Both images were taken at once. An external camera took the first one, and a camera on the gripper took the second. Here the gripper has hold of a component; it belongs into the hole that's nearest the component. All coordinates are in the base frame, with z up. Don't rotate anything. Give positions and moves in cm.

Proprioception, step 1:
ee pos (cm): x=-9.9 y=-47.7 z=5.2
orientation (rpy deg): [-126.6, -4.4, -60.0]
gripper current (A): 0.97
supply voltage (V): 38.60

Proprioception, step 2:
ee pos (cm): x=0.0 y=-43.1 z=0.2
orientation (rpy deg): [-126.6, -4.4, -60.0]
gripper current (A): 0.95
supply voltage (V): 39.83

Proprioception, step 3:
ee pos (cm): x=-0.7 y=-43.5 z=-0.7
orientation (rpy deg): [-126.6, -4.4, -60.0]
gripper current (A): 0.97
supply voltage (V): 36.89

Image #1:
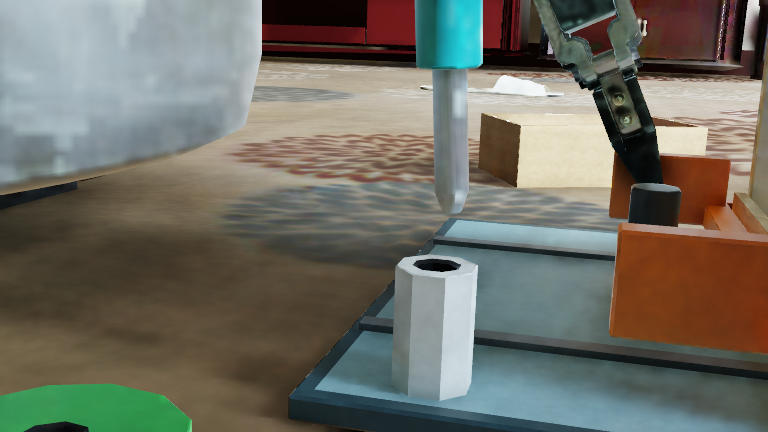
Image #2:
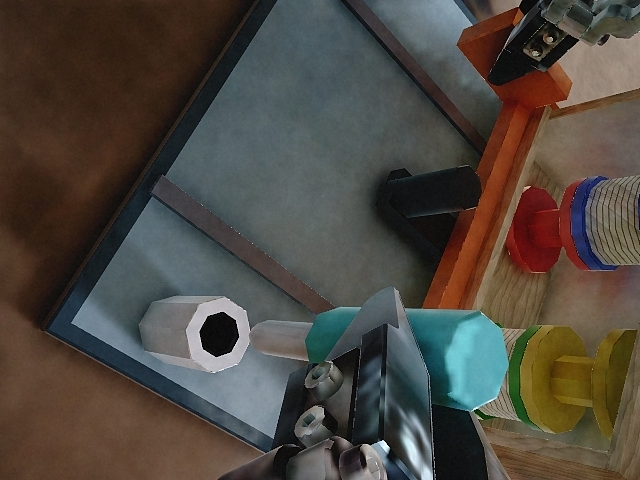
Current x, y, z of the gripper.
x=-0.7 y=-43.5 z=-0.7
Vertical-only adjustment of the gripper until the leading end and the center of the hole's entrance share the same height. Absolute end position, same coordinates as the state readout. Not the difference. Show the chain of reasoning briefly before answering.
Now at x=-0.7 y=-43.5 z=-0.7
Move by x=0.0 y=0.0 z=-1.5
x: -0.7 + 0.0 = -0.7
y: -43.5 + 0.0 = -43.5
z: -0.7 - 1.5 = -2.2
So: x=-0.7 y=-43.5 z=-2.2
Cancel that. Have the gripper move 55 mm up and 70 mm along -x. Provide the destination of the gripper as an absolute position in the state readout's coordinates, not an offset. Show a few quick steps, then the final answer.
Now at x=-0.7 y=-43.5 z=-0.7
Move by x=-7.0 y=0.0 z=5.5
x: -0.7 - 7.0 = -7.7
y: -43.5 + 0.0 = -43.5
z: -0.7 + 5.5 = 4.8
So: x=-7.7 y=-43.5 z=4.8
